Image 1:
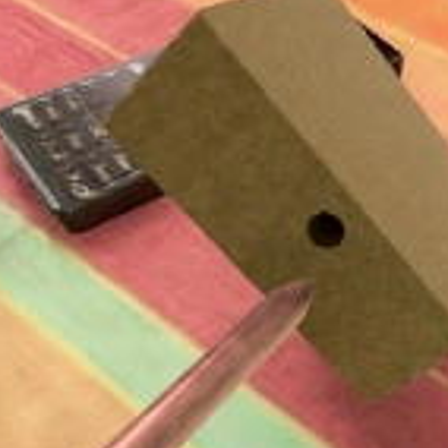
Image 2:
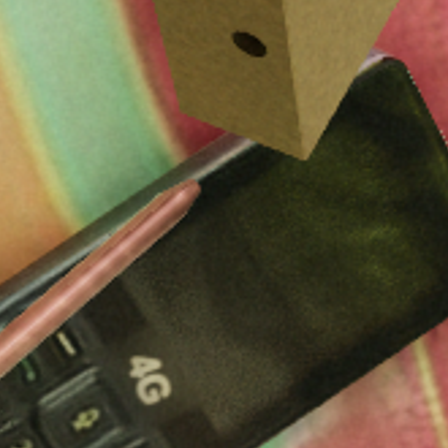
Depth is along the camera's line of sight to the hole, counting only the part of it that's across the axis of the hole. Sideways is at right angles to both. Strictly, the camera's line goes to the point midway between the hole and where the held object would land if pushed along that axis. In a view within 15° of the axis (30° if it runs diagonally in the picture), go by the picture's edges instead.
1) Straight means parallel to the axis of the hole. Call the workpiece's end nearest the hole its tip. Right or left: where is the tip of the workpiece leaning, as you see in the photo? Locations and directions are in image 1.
right

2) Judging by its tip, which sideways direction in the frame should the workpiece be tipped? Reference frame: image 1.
Left

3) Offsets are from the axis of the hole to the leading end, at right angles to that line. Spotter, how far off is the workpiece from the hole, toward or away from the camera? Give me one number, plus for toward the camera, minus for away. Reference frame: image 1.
+3.4 mm

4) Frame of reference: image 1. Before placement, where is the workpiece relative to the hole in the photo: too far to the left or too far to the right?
It's too far to the right.

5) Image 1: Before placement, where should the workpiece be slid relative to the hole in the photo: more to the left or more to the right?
It should be slid more to the left.

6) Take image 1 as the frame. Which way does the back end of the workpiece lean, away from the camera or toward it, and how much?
Away from the camera, 11.3 degrees.
